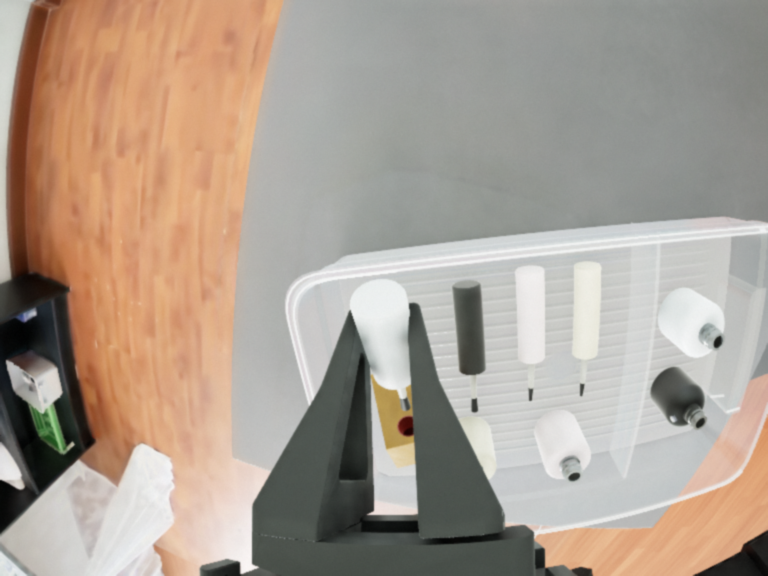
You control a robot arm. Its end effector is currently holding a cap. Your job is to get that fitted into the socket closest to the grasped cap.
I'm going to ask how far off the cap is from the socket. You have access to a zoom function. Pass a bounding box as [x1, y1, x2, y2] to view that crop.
[360, 360, 460, 460]
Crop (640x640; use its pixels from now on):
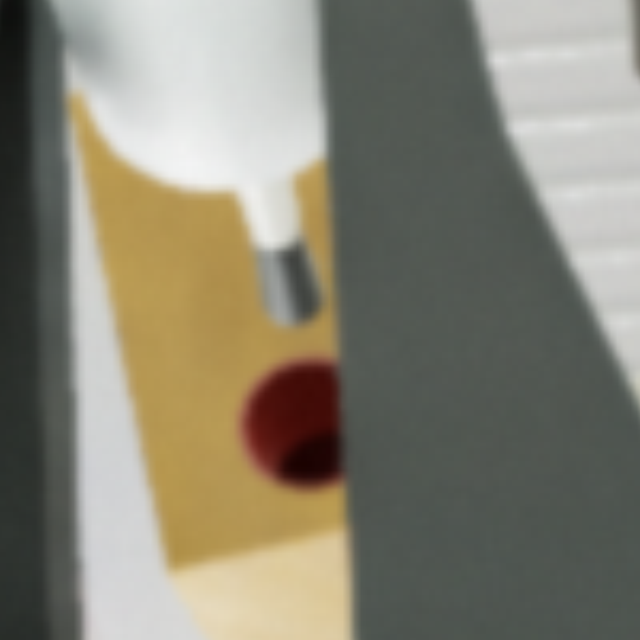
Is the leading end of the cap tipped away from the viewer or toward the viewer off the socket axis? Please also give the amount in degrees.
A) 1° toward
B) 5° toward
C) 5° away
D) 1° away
B
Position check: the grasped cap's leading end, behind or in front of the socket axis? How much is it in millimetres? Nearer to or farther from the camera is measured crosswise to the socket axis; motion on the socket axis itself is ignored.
2 mm behind
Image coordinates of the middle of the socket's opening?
(310, 422)
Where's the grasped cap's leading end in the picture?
(294, 300)
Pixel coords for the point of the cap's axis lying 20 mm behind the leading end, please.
(256, 155)
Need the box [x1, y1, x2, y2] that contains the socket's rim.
[245, 362, 376, 483]
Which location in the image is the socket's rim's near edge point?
(330, 480)
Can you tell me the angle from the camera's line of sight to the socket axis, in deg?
22
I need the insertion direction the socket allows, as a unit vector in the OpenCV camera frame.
[0.18, 0.65, 0.74]
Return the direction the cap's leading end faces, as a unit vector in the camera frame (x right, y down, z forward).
[0.17, 0.71, 0.68]
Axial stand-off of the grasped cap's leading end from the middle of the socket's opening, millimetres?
17 mm
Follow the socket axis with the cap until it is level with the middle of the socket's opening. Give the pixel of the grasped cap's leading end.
(323, 387)
